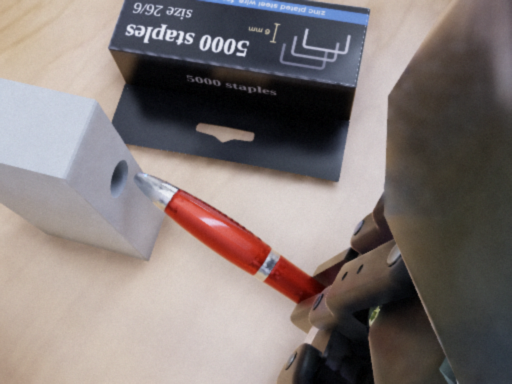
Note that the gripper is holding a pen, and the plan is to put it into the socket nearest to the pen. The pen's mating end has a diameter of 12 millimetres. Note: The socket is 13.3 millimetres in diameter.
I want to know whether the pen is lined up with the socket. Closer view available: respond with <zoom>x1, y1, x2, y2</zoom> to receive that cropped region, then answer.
<zoom>90, 100, 250, 260</zoom>
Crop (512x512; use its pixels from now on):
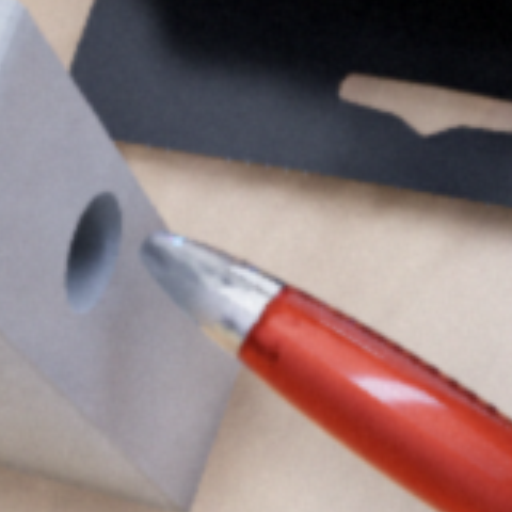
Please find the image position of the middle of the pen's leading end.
(146, 242)
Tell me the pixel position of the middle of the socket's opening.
(94, 252)
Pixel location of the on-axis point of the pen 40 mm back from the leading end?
(454, 451)
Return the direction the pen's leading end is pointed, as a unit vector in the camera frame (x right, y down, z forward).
[-0.83, -0.56, -0.01]
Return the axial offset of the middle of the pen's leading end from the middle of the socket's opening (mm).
3 mm
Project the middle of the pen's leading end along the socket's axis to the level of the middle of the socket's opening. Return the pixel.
(119, 235)
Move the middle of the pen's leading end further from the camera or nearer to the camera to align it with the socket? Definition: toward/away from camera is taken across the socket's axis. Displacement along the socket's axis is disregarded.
Nearer
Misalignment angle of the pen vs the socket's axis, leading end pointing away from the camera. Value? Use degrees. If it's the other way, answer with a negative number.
-10
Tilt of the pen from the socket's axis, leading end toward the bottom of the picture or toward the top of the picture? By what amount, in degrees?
Up, 20°
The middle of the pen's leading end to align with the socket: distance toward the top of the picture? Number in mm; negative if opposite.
-2
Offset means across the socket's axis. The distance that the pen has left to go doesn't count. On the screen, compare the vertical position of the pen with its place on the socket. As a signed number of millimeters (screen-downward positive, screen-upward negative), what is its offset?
-2 mm
